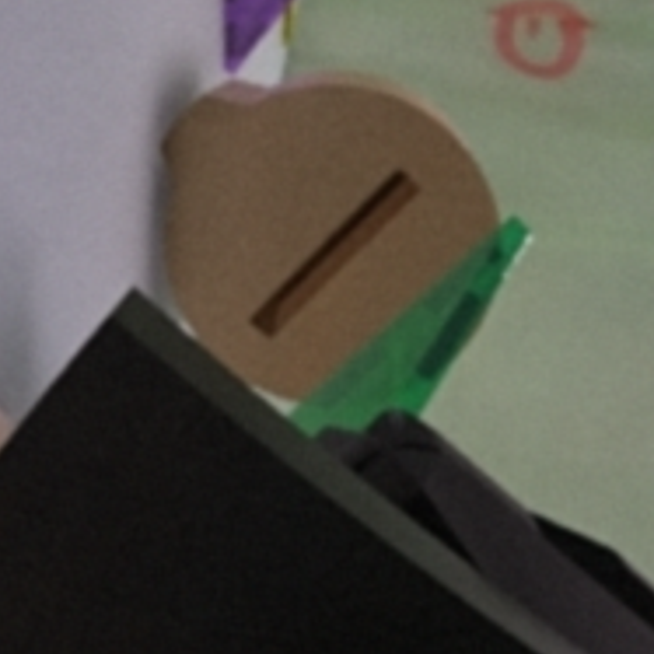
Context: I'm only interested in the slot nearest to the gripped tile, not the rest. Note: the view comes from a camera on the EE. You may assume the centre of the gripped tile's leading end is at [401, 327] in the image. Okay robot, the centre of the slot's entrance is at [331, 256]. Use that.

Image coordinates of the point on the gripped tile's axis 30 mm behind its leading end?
[401, 397]

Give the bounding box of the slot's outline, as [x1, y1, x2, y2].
[247, 167, 421, 339]

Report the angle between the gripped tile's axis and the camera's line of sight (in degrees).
26°

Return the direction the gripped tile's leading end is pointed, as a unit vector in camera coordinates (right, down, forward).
[0.01, -0.43, 0.90]

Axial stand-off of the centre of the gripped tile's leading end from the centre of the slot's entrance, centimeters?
Hard to tell from this far: roughly 7.90 to 10.70 cm. A closer look would help.

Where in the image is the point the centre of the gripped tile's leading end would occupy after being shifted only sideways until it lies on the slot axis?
[311, 388]

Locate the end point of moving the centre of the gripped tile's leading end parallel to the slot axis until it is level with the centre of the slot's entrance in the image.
[392, 213]

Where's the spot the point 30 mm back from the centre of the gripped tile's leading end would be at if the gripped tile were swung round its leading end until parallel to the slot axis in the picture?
[407, 391]

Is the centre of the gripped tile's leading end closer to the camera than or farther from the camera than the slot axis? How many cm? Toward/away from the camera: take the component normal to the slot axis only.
Closer, 1.63 cm
